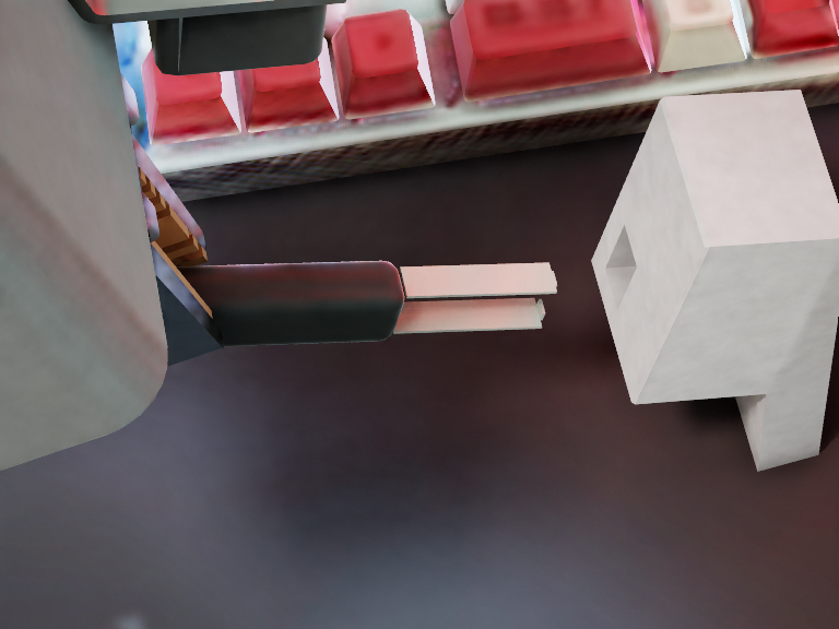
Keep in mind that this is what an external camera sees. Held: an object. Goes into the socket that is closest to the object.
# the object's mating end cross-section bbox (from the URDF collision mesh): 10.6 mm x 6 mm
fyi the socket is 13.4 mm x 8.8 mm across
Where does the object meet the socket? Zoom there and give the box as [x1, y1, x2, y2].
[320, 60, 790, 530]
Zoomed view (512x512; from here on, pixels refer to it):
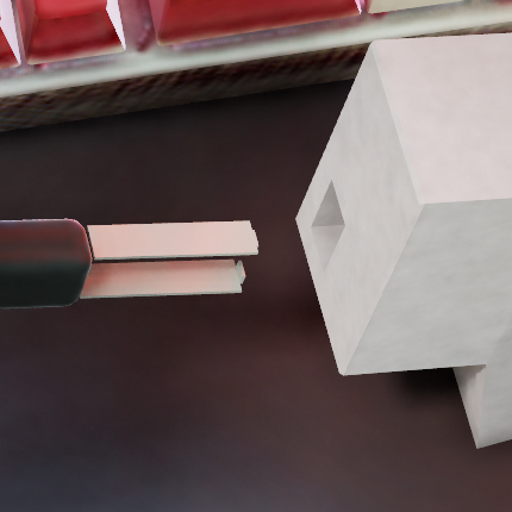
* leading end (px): [248, 256]
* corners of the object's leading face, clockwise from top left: [252, 220], [261, 252], [244, 292], [235, 261]
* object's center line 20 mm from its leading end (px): [124, 260]
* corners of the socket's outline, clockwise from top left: [331, 178], [345, 225], [324, 273], [310, 227]
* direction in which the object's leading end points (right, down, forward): [0.96, -0.03, 0.29]
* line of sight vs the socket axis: 70°
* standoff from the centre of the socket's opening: 15.4 mm
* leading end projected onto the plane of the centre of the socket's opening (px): [342, 250]
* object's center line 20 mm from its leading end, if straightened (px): [124, 265]
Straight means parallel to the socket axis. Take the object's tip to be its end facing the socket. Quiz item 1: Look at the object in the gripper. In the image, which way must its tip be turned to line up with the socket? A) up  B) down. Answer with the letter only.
A
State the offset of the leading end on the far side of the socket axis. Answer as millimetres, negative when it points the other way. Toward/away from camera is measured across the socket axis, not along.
-6.0
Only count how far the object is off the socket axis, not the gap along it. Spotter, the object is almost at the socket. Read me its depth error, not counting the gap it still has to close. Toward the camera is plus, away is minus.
+6.0 mm
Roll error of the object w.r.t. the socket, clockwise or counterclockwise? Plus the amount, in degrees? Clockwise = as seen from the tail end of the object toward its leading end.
2° counterclockwise
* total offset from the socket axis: 7.2 mm
